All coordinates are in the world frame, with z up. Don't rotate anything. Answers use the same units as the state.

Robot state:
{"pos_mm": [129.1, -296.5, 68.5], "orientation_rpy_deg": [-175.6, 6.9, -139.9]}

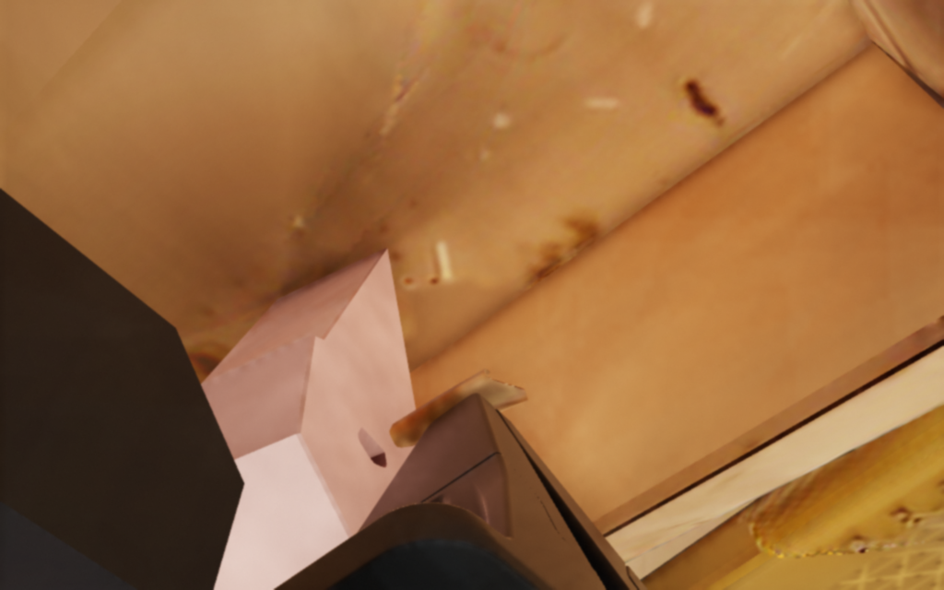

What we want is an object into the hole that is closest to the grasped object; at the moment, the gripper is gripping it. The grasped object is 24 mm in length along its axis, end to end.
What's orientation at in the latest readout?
[-175.6, 6.9, -139.9]
